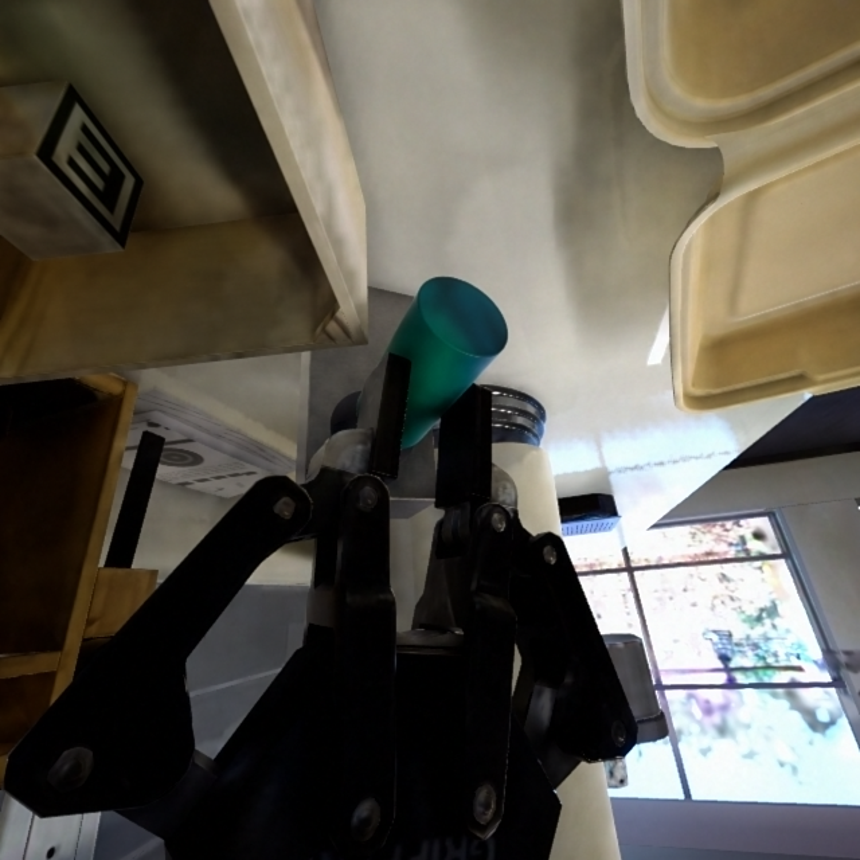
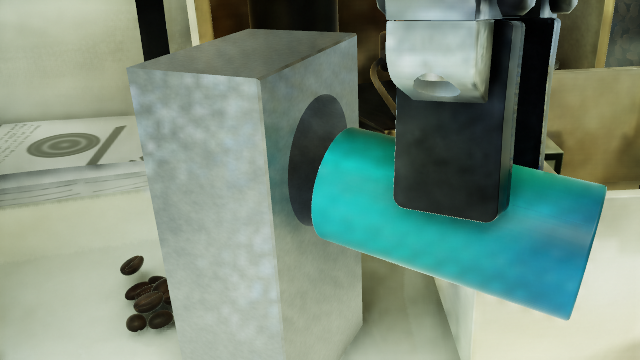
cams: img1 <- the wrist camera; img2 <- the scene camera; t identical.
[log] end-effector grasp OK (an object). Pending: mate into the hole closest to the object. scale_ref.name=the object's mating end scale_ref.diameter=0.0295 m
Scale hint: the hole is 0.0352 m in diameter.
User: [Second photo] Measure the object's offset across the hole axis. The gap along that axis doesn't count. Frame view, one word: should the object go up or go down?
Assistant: up

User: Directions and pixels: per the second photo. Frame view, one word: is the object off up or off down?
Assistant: down

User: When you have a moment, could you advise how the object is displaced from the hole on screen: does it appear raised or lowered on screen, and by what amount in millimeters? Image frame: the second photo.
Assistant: Lowered, 5 mm

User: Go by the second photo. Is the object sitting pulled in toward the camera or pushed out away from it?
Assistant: Pulled in toward the camera, 3 mm.

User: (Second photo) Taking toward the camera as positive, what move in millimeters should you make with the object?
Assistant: -3 mm

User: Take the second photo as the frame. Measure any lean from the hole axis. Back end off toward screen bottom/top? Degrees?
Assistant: Toward screen bottom, 6°
